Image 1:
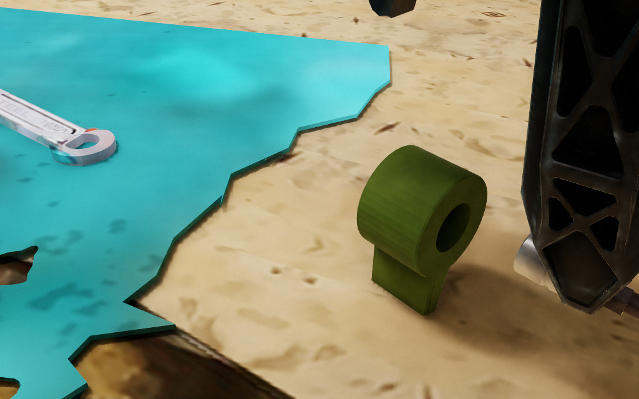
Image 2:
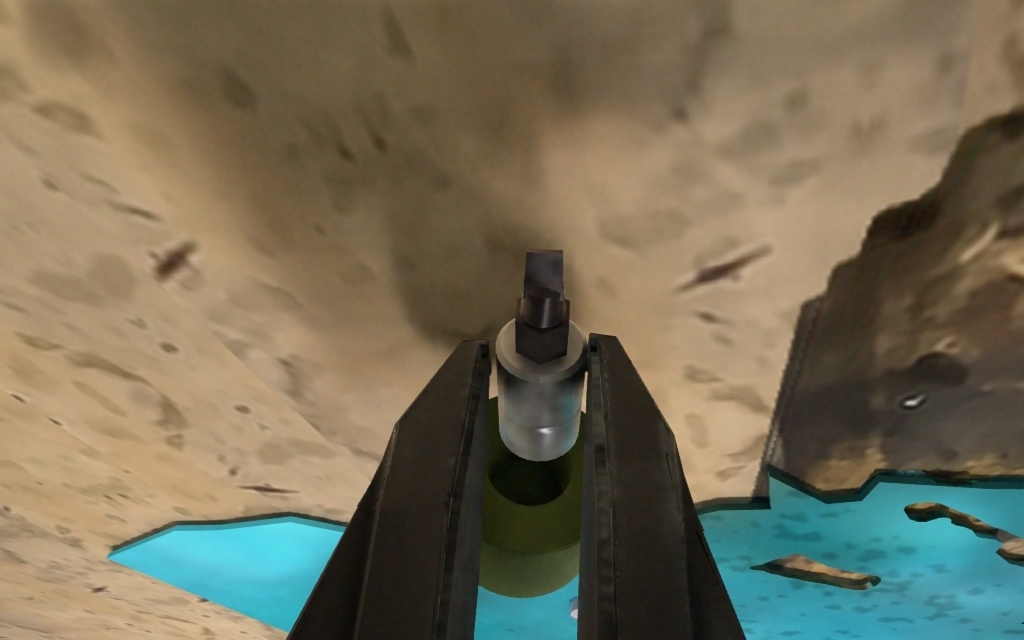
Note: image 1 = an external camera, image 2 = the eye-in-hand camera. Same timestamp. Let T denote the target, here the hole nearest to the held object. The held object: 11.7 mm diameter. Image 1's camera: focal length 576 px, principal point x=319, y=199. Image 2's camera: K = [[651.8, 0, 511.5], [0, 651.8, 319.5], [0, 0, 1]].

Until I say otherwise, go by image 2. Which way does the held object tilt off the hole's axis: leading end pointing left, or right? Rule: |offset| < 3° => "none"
Right
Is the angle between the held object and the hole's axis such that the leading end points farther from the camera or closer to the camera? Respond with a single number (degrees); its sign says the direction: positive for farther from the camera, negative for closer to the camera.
-1
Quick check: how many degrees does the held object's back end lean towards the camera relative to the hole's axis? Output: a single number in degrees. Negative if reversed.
-1
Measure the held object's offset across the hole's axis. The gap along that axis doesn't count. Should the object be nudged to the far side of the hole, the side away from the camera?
Yes
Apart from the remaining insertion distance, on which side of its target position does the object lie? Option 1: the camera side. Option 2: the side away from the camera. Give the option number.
1
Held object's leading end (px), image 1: x=524, y=249
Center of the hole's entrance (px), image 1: x=453, y=228
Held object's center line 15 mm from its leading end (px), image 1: x=583, y=279
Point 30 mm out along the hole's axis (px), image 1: x=553, y=283
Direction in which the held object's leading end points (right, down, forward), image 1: [-0.73, -0.42, 0.54]
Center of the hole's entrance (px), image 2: x=529, y=465
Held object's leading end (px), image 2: x=538, y=428
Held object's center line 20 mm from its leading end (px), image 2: x=541, y=340
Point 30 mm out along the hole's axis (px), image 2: x=546, y=364
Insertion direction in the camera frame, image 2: [-0.06, 0.65, 0.76]
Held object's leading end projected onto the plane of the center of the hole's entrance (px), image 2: x=527, y=491
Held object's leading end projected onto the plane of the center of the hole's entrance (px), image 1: x=456, y=213
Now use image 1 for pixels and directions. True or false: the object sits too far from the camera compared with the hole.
False
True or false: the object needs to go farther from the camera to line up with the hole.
True
